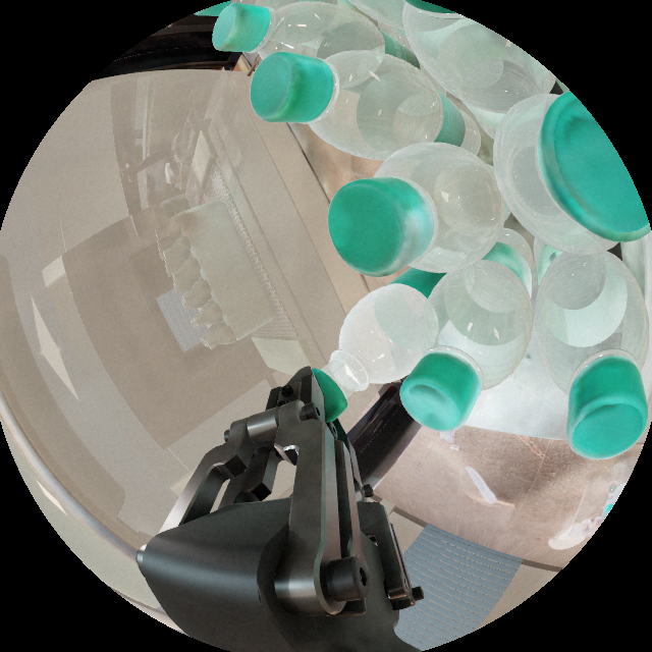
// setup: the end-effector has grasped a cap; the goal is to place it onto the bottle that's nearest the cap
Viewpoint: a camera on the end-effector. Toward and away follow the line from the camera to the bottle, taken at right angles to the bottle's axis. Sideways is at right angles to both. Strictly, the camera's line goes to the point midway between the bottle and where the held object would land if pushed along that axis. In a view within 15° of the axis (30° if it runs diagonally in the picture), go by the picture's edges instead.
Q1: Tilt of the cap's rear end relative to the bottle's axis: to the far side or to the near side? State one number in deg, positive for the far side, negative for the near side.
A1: 2
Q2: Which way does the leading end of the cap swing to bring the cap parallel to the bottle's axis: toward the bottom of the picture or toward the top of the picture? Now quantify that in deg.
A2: 1° up
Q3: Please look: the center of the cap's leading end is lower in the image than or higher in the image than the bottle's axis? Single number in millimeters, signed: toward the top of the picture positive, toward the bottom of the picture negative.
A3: 0
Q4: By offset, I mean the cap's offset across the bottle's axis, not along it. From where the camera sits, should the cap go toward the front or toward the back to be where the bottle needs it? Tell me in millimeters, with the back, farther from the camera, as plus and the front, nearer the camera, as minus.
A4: +7 mm
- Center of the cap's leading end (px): (328, 389)
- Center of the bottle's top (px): (331, 386)
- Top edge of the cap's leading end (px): (311, 369)
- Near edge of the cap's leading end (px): (336, 382)
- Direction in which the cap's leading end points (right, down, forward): [0.72, -0.49, 0.49]
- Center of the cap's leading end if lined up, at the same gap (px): (325, 392)
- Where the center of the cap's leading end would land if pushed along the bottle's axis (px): (335, 383)
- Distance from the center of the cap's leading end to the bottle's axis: 7 mm
